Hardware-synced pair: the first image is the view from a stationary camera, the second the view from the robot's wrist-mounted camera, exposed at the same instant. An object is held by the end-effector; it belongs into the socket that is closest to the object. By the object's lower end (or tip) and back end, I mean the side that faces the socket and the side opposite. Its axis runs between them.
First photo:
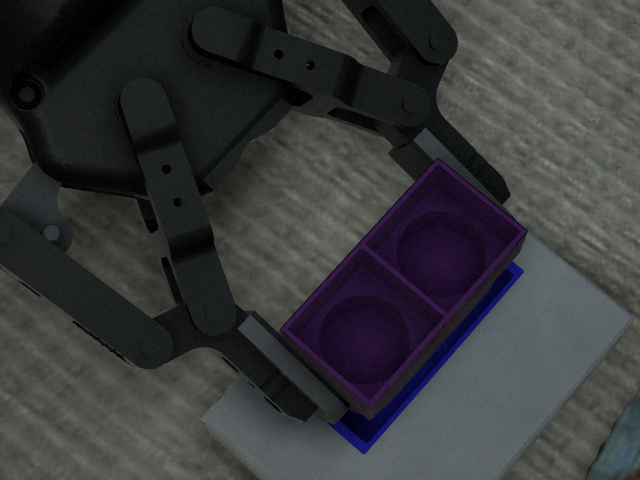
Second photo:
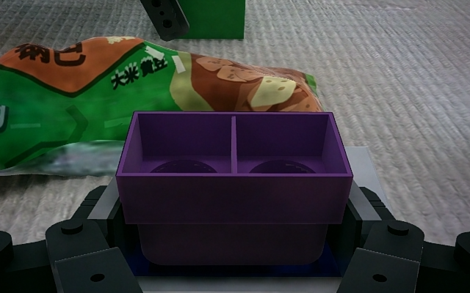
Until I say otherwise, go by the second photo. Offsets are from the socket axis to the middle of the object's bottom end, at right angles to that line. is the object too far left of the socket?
yes
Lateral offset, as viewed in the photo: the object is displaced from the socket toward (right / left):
Left
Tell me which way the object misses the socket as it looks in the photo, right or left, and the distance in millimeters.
Left, 2 millimeters
